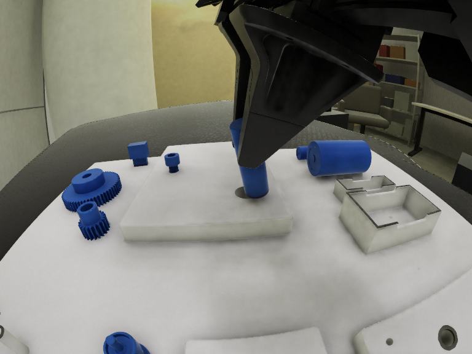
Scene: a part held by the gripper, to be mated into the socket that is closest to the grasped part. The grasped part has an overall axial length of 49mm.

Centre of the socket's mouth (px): (247, 191)
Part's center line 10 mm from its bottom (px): (254, 179)
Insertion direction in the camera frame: [0.03, 0.89, 0.45]
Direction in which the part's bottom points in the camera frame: [0.20, 0.77, 0.61]
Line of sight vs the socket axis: 59°
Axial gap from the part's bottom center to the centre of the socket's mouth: 3.5 mm
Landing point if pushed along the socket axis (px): (256, 195)
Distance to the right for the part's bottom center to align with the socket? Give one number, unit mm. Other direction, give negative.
-6.6
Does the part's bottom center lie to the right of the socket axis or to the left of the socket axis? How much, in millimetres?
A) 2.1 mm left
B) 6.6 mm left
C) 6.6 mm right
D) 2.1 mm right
C
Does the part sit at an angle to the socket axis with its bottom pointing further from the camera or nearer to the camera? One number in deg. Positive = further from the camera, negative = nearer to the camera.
12
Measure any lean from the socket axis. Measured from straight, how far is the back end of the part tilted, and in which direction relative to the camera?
12°, toward the camera
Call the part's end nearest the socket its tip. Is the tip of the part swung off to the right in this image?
Yes.
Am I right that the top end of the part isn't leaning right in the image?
Yes
